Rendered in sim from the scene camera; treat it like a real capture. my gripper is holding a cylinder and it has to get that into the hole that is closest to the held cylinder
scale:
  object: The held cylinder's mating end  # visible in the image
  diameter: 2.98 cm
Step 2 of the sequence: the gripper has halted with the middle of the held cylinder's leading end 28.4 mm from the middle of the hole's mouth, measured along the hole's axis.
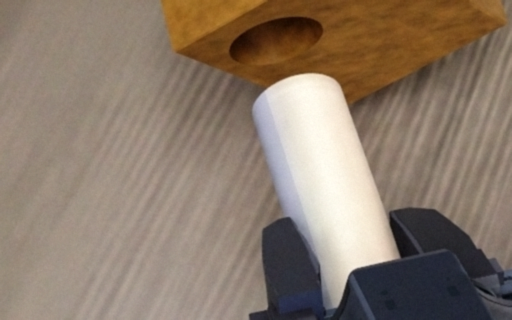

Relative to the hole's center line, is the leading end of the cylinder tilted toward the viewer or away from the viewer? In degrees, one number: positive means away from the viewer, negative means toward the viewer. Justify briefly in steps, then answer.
If it were straight, the cylinder would be seen about 67° from end-on
It's seen about 57° from end-on
Its tail end leans 67 - 57 = 10° toward the viewer, so its leading end points away from the viewer
Answer: 10
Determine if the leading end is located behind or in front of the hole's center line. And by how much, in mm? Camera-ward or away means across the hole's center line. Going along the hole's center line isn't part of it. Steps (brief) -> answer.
Leading end at (296, 100), hole at (276, 41)
Gap along the axis ≈ 28.4 mm
Pushed straight in, it lands at (275, 23)
Its miss has a component of 18.1 px toward the viewer
Scale that way ≈ 1.34 px/mm
Offset = 18.1 / 1.34 = 13.5 mm
Answer: In front, 13.5 mm
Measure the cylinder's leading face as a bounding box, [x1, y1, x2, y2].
[251, 71, 340, 128]
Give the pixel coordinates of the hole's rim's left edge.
(229, 54)
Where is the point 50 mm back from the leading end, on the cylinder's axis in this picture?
(339, 233)
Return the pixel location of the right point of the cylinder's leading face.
(341, 86)
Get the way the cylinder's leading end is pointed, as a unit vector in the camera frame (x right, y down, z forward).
[-0.25, -0.82, 0.52]
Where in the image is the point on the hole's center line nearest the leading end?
(297, 117)
